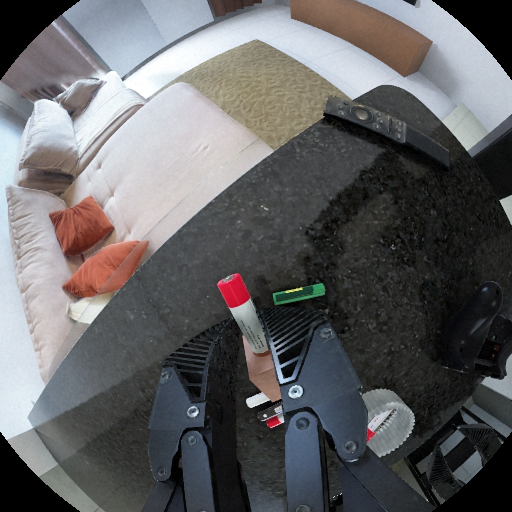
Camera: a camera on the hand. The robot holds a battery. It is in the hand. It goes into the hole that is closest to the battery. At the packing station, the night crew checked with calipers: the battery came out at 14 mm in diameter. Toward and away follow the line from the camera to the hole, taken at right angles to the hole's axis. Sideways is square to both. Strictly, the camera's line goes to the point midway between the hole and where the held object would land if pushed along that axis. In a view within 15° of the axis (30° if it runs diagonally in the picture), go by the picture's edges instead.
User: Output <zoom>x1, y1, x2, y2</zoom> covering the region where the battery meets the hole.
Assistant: <zoom>190, 280, 300, 390</zoom>
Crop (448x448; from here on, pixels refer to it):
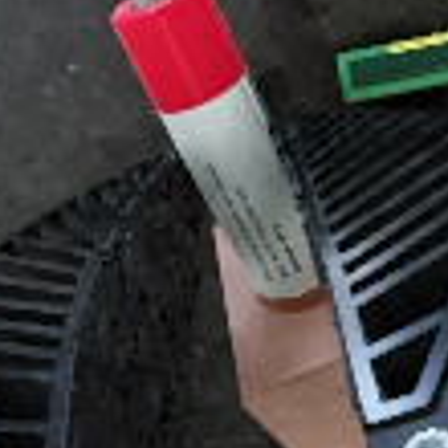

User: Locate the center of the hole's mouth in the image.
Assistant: [307, 264]

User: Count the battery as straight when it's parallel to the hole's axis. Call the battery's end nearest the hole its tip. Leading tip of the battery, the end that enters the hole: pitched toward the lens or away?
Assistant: Toward the lens

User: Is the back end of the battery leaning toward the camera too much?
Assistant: No

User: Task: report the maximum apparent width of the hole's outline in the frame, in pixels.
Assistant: 123 px

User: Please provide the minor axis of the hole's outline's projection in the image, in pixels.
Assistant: 80 px

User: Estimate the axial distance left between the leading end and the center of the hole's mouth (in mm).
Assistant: 2 mm

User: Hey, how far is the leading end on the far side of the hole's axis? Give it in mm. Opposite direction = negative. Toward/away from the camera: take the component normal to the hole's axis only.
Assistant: -1

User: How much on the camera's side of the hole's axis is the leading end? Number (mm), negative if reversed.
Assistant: 1

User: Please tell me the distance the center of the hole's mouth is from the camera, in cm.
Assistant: 14.1 cm

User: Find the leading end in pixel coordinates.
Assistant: [296, 269]

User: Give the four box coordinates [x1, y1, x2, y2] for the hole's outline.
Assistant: [252, 218, 364, 313]

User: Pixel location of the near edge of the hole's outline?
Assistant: [332, 298]

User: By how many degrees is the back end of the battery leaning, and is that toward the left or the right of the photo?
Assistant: 6°, toward the right.

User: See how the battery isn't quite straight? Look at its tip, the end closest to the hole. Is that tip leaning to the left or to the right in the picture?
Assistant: Left

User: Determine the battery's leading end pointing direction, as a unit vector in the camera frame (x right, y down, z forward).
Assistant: [0.40, 0.90, 0.18]

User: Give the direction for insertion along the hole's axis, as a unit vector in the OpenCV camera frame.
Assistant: [0.45, 0.83, 0.34]

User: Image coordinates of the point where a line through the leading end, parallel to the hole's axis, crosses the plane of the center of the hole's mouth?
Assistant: [300, 276]

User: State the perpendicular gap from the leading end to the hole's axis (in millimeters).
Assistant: 2 mm

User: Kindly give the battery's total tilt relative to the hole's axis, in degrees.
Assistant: 10°
